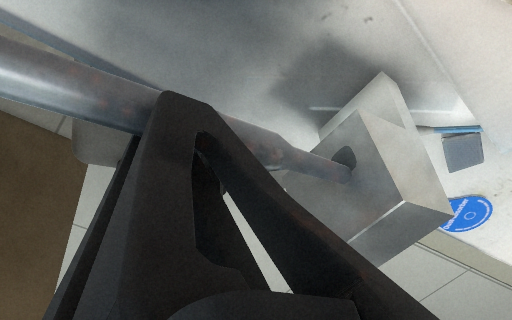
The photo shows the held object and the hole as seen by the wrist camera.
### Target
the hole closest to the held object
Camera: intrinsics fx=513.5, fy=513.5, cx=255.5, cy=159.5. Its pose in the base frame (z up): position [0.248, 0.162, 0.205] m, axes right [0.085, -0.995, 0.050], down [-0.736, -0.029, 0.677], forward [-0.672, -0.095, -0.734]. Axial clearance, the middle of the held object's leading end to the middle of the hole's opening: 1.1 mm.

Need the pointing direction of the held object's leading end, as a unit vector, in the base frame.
[-0.50, -0.83, -0.24]

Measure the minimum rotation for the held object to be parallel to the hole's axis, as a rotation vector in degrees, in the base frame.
[1, -1, -1]

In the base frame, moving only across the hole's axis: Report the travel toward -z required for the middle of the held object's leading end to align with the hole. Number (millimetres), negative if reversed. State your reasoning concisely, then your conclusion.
Move toward the bottom of the picture ≈ -4.0 mm, along [-0.75, 0.27, 0.60]
Move further from the camera ≈ 4.2 mm, along [-0.42, 0.51, -0.75]
z: -4.0 × 0.6 + 4.2 × -0.75 = -5.6 mm
So: 5.6

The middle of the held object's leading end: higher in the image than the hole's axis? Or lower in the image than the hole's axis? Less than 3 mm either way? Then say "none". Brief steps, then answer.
Leading end at (346, 175), hole at (343, 162)
Gap along the axis ≈ 1.1 mm
Pushed straight in, it lands at (348, 176)
Its miss has a component of 12.1 px toward the bottom of the picture
Scale that way ≈ 2.99 px/mm
Offset = 12.1 / 2.99 = 4.0 mm
So: lower

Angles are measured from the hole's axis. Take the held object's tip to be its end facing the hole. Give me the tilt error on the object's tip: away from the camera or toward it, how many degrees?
Toward the camera, 2°

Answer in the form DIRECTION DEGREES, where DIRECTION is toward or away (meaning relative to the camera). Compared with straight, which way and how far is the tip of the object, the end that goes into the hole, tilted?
toward 2

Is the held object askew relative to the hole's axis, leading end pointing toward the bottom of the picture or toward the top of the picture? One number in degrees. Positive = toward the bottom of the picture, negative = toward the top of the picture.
0

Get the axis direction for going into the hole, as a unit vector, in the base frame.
[-0.51, -0.82, -0.26]

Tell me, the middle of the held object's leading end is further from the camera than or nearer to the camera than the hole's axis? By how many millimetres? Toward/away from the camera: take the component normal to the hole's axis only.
nearer, 4.2 mm

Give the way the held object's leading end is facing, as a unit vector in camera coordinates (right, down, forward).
[0.77, 0.23, 0.59]
